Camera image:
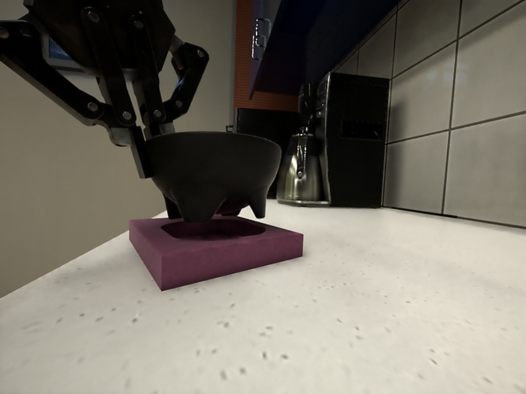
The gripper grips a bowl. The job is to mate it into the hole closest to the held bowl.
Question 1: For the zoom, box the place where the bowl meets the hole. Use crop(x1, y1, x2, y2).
crop(130, 120, 350, 340)
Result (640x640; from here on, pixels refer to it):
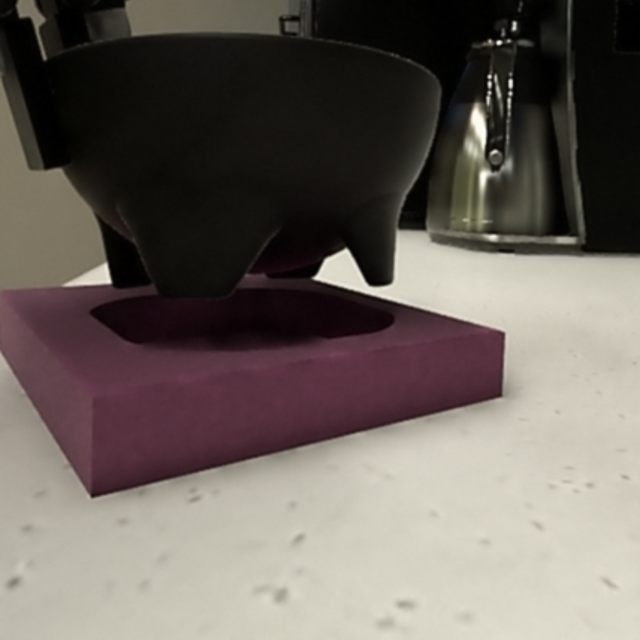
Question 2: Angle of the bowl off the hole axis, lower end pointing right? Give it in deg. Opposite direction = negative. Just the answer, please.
2
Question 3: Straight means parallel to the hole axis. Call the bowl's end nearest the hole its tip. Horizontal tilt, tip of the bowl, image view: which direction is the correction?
Left
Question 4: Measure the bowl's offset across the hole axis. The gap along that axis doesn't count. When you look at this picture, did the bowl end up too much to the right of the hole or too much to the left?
right
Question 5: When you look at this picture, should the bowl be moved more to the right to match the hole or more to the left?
left
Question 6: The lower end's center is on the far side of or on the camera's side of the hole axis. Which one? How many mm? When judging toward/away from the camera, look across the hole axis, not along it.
Can't tell exactly from this view: somewhere between 0.0 mm and 10.0 mm to the far side. I'd look again from closer, or from another side.
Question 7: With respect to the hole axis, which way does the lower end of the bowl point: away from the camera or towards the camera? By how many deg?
Towards, 6°
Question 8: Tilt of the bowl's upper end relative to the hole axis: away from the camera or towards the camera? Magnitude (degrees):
Away, 6°
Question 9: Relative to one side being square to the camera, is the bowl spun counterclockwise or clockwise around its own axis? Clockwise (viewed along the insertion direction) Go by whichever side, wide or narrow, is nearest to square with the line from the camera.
Counterclockwise
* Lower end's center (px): (252, 286)
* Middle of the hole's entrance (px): (245, 312)
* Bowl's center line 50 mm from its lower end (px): (250, 130)
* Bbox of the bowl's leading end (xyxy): [102, 277, 415, 302]
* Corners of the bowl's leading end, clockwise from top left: (102, 287), (299, 277), (415, 285), (174, 302)
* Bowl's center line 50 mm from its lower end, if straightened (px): (256, 128)
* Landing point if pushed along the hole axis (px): (252, 310)
